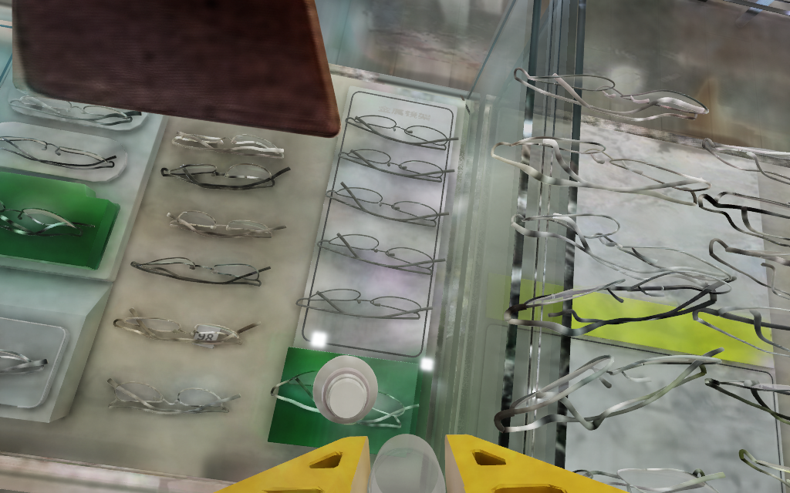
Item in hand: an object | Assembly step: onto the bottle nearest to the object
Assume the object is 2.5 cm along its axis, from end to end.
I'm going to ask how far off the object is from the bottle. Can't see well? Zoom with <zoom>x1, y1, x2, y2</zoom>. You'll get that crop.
<zoom>310, 303, 500, 493</zoom>
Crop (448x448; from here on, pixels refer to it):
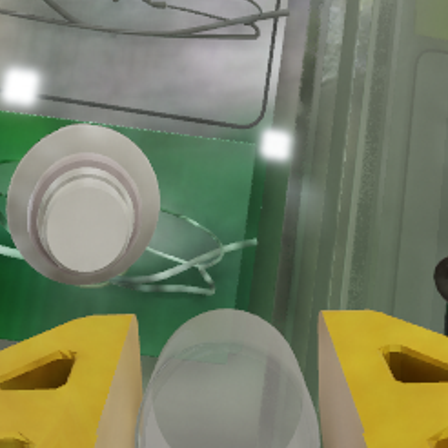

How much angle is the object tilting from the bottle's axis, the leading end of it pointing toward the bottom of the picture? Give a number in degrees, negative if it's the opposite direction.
4

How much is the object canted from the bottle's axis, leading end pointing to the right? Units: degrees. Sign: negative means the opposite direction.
8

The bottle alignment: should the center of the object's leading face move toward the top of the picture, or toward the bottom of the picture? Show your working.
Leading end at [227, 391], bottle at [86, 228]
Gap along the axis ≈ 33.4 mm
Pushed straight on, it lands at [195, 330]
Its miss has a component of 103.0 px toward the bottom of the picture
Scale that way ≈ 7.55 px/mm
Offset = 103.0 / 7.55 = 13.6 mm
Final answer: Up

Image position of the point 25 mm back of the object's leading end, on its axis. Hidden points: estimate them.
[226, 443]

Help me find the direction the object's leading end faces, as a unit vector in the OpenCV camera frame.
[0.03, 0.33, 0.94]

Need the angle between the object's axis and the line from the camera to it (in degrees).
9°
